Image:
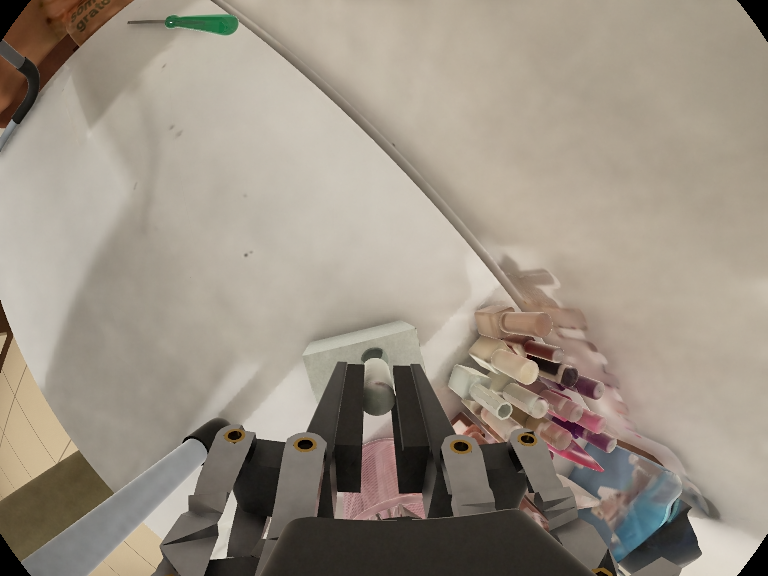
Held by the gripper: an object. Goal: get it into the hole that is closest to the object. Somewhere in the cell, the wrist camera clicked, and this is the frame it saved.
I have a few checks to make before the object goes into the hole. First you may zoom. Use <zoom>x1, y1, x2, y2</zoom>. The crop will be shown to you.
<zoom>330, 320, 430, 420</zoom>
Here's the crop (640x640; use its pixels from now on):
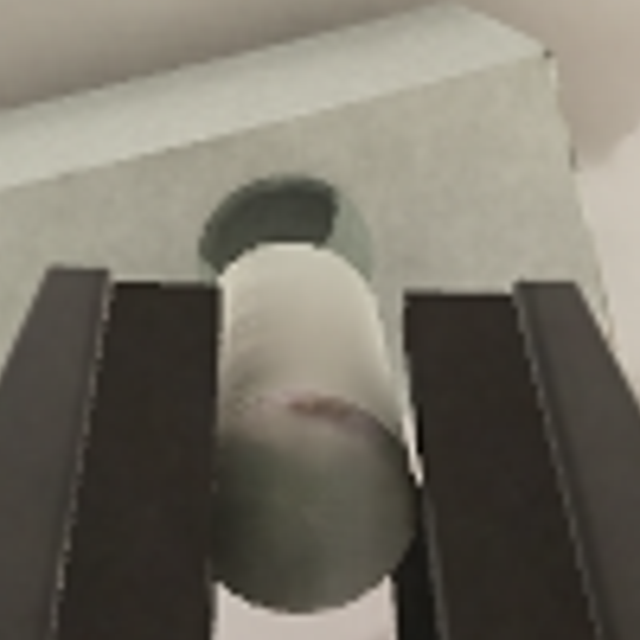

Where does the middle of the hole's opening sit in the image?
[286, 261]

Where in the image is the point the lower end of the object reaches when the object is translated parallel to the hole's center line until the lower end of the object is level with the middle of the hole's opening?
[264, 264]

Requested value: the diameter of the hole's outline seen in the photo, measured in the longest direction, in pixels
179 px

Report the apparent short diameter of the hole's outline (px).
170 px

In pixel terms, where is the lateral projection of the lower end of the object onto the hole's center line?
[315, 320]

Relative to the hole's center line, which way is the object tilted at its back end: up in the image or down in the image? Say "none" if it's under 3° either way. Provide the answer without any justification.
none

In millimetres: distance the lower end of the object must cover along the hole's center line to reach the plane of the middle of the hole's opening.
Hard to tell when looking along the axis: about 7 to 28 mm. A look from the side would help.

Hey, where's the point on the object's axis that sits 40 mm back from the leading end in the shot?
[310, 468]

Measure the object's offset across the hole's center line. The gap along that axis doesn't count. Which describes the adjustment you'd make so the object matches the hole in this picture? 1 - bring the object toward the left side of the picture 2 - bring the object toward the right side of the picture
2

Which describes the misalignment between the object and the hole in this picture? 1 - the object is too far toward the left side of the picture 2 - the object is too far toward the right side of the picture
1

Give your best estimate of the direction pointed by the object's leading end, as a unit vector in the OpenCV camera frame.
[-0.06, 0.02, 1.00]

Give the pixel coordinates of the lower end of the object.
[290, 323]

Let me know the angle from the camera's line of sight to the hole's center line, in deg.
14°

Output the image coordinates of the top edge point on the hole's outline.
[286, 173]

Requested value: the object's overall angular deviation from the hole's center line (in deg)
4°
